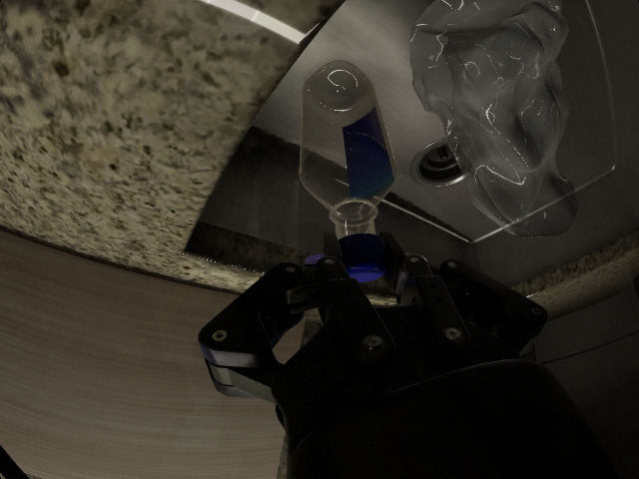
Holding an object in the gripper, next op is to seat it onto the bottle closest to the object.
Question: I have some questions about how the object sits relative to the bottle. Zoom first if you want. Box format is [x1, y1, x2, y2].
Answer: [300, 200, 400, 300]
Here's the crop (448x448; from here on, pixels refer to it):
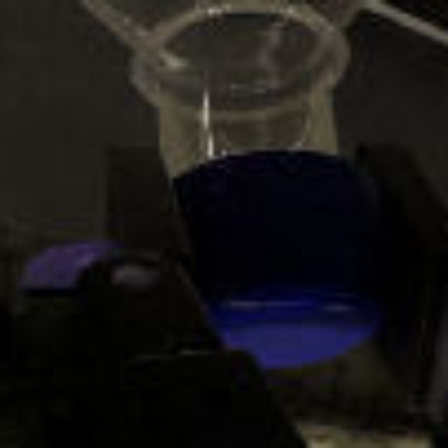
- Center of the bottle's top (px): [252, 191]
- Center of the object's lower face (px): [264, 200]
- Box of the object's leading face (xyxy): [153, 148, 373, 245]
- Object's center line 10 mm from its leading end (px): [270, 269]
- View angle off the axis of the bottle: 64 degrees
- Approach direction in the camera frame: [-0.02, -0.89, 0.46]
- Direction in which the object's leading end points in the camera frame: [-0.03, -0.89, 0.45]
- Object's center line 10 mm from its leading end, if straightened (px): [270, 268]
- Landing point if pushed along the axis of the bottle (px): [261, 172]

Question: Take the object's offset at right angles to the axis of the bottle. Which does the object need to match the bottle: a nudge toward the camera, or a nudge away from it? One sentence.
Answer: It needs a nudge away from the camera.

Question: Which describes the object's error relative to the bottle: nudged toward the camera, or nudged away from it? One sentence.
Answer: It's nudged toward the camera.
